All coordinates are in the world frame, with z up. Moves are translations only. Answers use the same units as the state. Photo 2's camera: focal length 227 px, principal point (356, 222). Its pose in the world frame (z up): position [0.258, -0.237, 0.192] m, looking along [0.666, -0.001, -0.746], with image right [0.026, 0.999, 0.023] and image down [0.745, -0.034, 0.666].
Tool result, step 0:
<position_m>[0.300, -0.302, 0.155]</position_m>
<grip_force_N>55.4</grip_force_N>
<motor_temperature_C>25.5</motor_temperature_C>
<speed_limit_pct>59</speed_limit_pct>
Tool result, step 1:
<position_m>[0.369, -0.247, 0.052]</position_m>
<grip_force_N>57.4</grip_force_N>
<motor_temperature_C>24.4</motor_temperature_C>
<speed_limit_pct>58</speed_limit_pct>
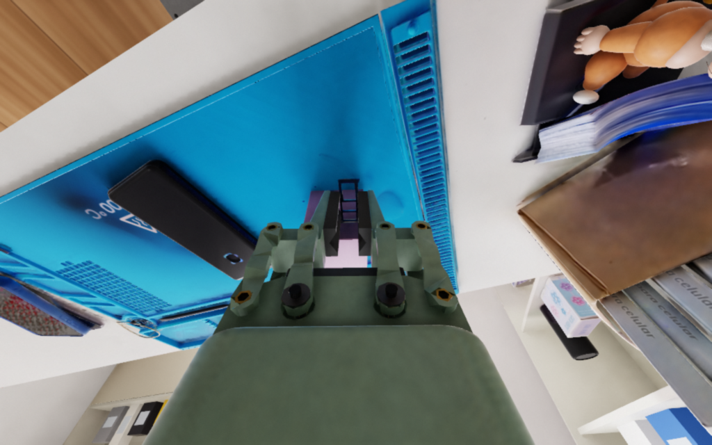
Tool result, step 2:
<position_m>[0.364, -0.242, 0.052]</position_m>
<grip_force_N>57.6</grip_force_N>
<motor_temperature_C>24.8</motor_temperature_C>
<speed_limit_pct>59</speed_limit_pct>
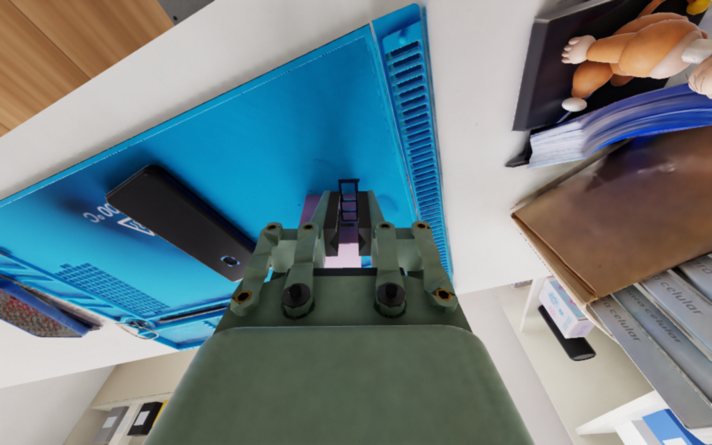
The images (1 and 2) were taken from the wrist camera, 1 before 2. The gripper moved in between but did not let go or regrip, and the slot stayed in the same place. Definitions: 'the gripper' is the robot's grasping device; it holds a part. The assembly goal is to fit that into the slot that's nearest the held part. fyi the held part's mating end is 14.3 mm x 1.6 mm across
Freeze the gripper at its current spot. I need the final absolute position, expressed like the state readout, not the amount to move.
[0.364, -0.242, 0.052]
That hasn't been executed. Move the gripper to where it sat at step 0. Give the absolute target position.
[0.300, -0.302, 0.155]
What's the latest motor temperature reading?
24.8 C
